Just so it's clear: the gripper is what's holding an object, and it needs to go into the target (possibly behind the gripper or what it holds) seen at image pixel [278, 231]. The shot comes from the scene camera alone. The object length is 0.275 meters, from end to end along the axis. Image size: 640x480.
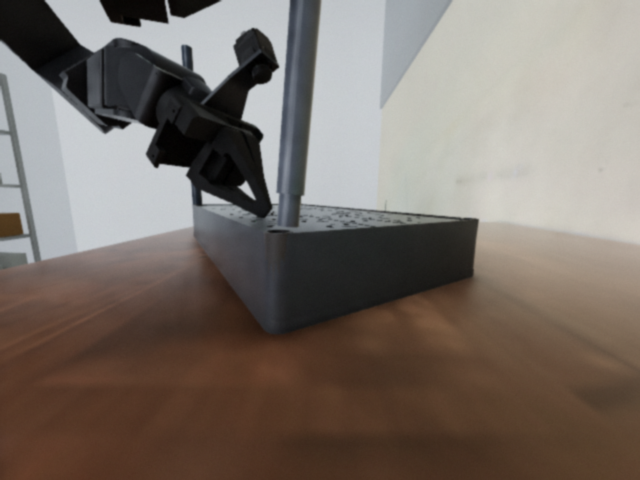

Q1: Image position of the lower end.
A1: (287, 225)
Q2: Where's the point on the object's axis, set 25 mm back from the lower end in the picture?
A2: (291, 181)
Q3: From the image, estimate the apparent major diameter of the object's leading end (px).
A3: 22 px
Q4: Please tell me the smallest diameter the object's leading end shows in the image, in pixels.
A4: 2 px
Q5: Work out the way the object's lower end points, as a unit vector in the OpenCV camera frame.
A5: [-0.10, 0.98, 0.15]
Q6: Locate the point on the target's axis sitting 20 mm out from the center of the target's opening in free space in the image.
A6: (278, 195)
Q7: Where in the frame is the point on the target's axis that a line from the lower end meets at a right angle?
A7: (278, 226)
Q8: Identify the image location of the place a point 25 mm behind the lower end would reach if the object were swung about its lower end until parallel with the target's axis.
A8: (287, 181)
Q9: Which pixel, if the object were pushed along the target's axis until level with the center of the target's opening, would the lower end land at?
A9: (287, 231)
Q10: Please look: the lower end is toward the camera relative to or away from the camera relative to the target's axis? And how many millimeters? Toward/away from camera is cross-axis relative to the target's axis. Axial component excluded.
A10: Unclear from this view: somewhere between 4.0 mm toward and 13.0 mm away. I'd look again from closer, or from another side.
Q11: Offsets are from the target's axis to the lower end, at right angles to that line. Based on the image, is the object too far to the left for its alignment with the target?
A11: No
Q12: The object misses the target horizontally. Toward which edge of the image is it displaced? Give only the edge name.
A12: right
